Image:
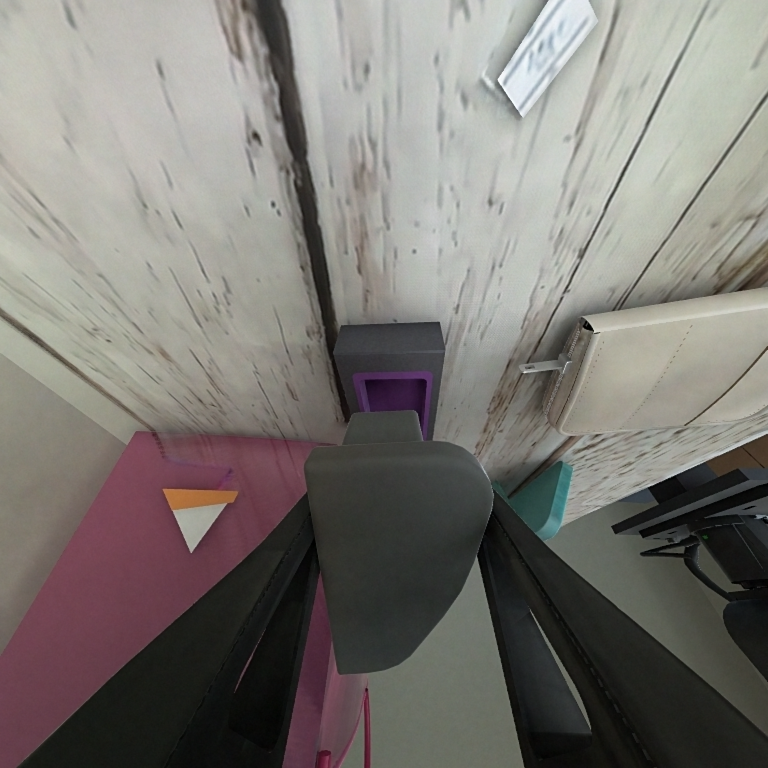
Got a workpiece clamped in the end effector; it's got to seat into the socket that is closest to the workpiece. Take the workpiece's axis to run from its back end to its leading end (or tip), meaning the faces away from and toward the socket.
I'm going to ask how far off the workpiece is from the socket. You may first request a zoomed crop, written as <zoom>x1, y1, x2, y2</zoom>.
<zoom>220, 270, 580, 630</zoom>
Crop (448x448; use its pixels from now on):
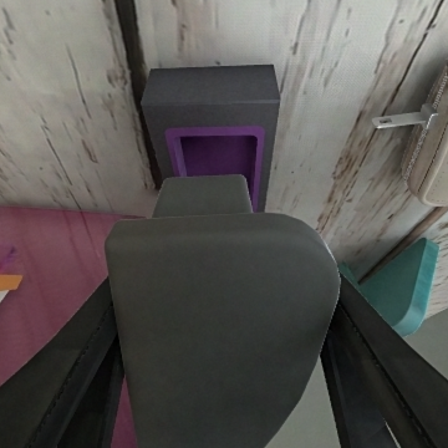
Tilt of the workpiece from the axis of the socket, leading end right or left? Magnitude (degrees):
left, 1 degree
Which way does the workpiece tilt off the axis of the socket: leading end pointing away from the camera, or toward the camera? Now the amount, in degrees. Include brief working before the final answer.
If it were straight, the workpiece would be seen about 65° from end-on
It's seen about 39° from end-on
Its back end leans 65 - 39 = 26° toward the camera, so its leading end points away from the camera
=> away, 26 degrees
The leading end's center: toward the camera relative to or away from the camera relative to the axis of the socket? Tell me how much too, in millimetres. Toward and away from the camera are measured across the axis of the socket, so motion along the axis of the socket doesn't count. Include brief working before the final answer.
Leading end at [209, 242], socket at [217, 184]
Gap along the axis ≈ 32.7 mm
Pushed straight in, it lands at [211, 183]
Its miss has a component of 0.0 px away from the camera
Scale that way ≈ 1.1 px/mm
Offset = 0.0 / 1.1 = 0.0 mm
=> 0.0 mm
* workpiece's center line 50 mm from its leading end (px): [206, 348]
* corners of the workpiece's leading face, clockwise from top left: [164, 176], [244, 172], [247, 298], [179, 299]
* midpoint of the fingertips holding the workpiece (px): [221, 269]
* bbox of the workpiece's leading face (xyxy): [164, 172, 247, 299]
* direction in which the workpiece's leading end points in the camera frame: [0.03, -0.35, 0.94]
